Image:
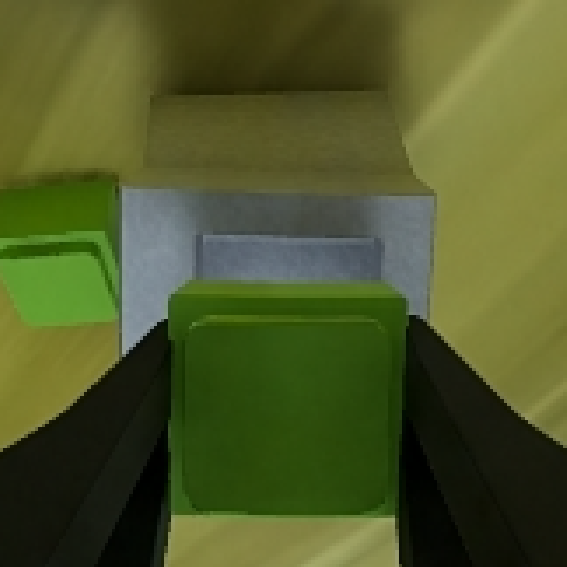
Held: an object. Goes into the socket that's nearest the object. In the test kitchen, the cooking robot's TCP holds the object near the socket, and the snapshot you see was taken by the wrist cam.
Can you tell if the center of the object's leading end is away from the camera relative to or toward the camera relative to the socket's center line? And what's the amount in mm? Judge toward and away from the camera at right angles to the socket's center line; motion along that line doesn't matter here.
away, 2.0 mm
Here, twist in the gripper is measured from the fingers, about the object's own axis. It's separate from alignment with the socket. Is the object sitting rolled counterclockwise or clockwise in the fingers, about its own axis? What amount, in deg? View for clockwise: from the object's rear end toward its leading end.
counterclockwise, 1°
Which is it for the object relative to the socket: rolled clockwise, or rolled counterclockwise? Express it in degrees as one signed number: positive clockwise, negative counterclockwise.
-1
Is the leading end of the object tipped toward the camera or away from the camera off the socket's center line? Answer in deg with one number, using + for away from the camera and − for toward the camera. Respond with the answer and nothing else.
+10
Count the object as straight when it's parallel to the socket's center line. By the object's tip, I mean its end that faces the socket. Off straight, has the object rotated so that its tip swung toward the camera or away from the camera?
Away from the camera
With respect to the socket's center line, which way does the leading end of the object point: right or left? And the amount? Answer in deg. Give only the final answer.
0°
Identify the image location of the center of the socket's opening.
(286, 326)
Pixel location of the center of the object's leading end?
(286, 380)
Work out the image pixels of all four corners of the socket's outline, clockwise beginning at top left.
(194, 233), (384, 238), (373, 410), (193, 405)
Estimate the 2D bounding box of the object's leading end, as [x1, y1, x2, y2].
[185, 279, 390, 473]
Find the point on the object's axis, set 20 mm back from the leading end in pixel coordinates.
(287, 414)
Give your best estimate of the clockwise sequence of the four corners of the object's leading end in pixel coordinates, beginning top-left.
(185, 279), (390, 281), (385, 473), (185, 471)
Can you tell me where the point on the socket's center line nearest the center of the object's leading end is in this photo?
(286, 369)
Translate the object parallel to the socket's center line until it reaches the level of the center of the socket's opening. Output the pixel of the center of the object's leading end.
(286, 336)
